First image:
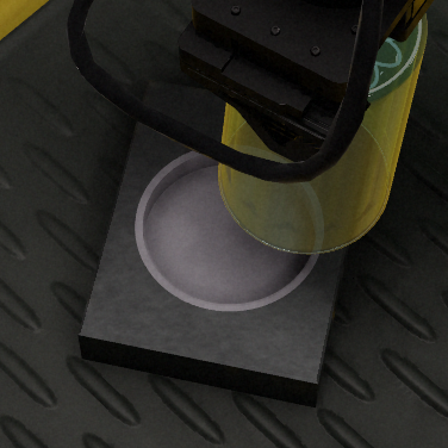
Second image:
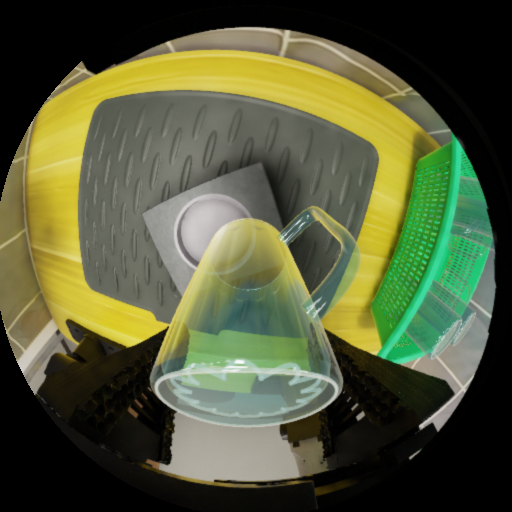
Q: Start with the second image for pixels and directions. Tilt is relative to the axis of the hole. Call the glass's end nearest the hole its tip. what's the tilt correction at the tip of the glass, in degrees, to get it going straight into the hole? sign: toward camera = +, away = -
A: -4°
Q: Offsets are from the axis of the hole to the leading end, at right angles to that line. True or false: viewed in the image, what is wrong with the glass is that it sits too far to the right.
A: True
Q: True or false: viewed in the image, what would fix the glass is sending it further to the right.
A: False
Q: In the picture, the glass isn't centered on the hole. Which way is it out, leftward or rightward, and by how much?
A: Rightward, 37 mm
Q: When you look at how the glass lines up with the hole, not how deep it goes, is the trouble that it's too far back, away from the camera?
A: Yes
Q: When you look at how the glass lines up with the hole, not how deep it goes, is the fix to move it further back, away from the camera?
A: No
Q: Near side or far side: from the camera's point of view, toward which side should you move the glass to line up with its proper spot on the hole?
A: Near side
